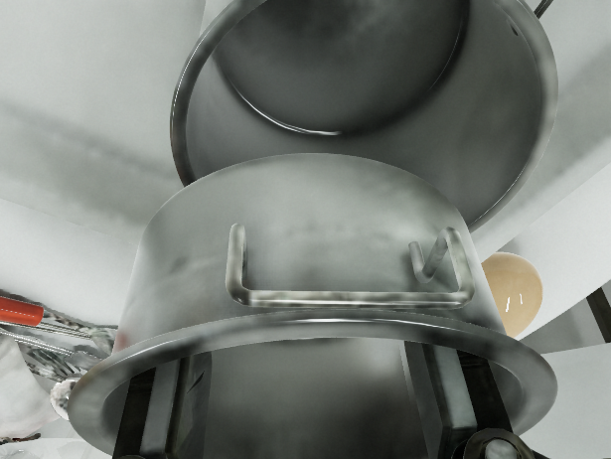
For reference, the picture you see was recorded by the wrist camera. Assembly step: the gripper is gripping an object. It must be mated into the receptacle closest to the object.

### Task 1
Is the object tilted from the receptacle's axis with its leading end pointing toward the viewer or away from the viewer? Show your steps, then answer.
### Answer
Leading end at (303, 260)
30 mm back along its center line: (309, 365)
If it were straight, that would be at (309, 358)
The difference has a component of 7.3 px away from the viewer
At about 2.22 px/mm, that's 7.3 / 2.22 = 3.3 mm
Its back end leans asin(3.3 / 30) = 6° that way, so its leading end points toward the viewer
So: Toward
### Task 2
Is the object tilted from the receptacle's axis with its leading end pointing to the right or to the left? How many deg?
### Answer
Right, 1°
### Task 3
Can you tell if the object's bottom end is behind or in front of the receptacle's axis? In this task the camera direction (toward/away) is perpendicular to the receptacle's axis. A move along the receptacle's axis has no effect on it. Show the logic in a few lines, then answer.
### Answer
Leading end at (303, 260), receptacle at (361, 151)
Gap along the axis ≈ 14.7 mm
Pushed straight in, it lands at (300, 222)
Its miss has a component of 61.7 px away from the viewer
Scale that way ≈ 2.74 px/mm
Offset = 61.7 / 2.74 = 22.5 mm
So: Behind
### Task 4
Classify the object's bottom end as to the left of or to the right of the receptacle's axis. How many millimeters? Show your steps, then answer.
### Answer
Leading end at (303, 260), receptacle at (361, 151)
Gap along the axis ≈ 14.7 mm
Pushed straight in, it lands at (300, 222)
Its miss has a component of 68.3 px to the left
Scale that way ≈ 3.69 px/mm
Offset = 68.3 / 3.69 = 18.5 mm
So: Left, 18.5 mm
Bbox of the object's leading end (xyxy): [145, 147, 460, 331]
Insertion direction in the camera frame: [-0.04, -0.73, 0.68]
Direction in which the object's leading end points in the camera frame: [-0.03, -0.80, 0.60]
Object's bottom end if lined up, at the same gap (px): (368, 190)
